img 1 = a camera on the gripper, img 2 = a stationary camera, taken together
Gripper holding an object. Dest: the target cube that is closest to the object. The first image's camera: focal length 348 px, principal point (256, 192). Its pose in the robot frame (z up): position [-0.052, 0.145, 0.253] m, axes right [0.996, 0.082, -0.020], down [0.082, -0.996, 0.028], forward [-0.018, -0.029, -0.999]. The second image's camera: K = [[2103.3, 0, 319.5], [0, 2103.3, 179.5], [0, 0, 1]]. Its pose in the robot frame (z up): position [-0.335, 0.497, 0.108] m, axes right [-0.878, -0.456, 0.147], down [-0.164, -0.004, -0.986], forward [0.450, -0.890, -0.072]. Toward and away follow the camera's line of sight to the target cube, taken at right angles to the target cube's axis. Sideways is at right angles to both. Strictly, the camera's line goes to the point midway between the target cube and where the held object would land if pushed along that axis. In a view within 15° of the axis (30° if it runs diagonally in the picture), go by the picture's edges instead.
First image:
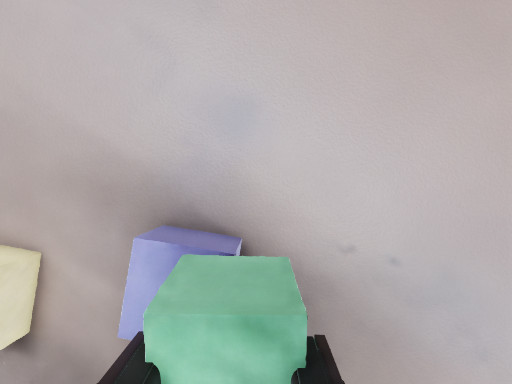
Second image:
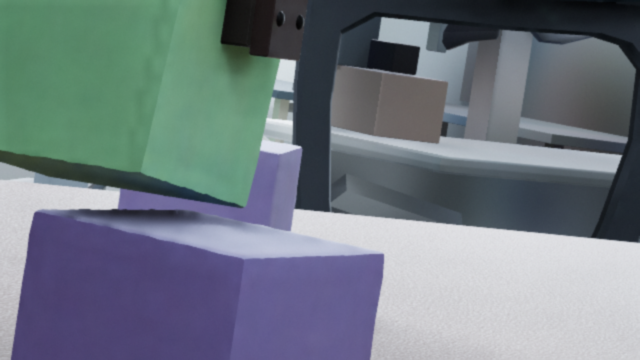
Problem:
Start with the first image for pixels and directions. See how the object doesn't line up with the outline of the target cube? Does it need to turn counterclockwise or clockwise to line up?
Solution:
clockwise
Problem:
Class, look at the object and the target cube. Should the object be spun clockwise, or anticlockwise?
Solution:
clockwise
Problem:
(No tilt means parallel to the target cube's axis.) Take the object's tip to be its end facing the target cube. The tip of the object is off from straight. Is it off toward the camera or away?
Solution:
toward
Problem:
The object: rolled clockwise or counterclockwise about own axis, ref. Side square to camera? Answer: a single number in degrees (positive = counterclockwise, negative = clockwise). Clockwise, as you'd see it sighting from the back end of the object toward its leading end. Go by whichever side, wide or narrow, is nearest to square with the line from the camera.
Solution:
6.0
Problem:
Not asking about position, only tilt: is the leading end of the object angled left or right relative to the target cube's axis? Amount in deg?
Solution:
4.9° left
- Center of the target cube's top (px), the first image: (175, 296)
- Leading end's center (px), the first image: (235, 305)
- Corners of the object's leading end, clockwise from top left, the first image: (181, 253), (289, 255), (286, 354), (184, 353)
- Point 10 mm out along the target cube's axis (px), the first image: (171, 302)
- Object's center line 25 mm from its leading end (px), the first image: (232, 331)
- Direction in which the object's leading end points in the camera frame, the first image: [0.00, -0.18, 0.98]
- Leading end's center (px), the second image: (91, 176)
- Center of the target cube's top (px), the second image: (212, 230)
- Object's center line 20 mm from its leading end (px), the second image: (107, 94)
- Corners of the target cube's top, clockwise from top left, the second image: (30, 207), (185, 209), (387, 251), (244, 255)
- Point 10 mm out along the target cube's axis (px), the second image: (218, 187)
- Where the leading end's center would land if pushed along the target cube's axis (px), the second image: (87, 204)
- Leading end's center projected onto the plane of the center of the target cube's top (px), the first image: (236, 301)
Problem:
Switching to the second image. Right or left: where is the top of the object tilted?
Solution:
right
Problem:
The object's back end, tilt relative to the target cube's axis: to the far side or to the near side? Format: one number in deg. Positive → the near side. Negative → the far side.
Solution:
-8.4
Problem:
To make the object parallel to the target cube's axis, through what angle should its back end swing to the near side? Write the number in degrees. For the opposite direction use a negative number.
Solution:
8.4
